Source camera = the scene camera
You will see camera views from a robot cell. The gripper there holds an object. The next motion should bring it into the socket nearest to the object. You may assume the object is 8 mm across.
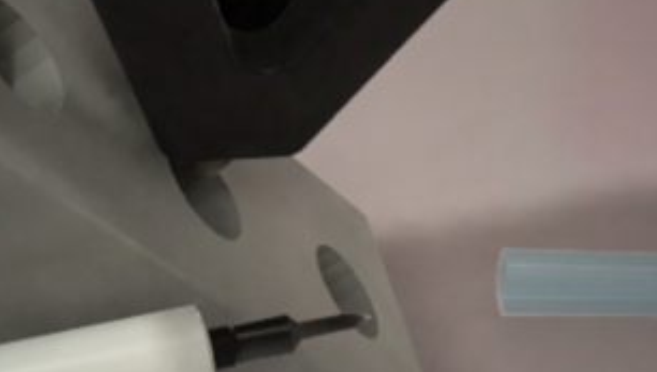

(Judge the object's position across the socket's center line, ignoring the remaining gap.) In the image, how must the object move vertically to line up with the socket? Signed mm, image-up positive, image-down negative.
-4 mm
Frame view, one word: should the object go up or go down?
down
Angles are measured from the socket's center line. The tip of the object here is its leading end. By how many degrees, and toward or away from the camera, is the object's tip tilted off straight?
7.8 degrees, away from the camera.
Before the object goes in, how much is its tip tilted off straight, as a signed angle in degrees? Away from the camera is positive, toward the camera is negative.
+7.8°
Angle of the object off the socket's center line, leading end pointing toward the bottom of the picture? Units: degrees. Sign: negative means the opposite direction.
7.1
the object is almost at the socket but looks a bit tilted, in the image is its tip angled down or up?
its tip is angled down.
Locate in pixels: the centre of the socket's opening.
(204, 187)
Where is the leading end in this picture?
(190, 146)
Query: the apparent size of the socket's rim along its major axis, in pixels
123 px
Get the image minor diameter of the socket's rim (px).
42 px
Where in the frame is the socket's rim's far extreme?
(221, 175)
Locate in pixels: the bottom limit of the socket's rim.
(238, 239)
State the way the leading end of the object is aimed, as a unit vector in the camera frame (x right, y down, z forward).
[-0.69, 0.54, 0.47]
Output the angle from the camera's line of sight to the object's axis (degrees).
62.7°
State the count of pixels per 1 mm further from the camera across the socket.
3.3
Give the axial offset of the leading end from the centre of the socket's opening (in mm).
1 mm
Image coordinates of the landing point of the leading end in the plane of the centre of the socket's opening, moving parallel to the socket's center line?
(182, 151)
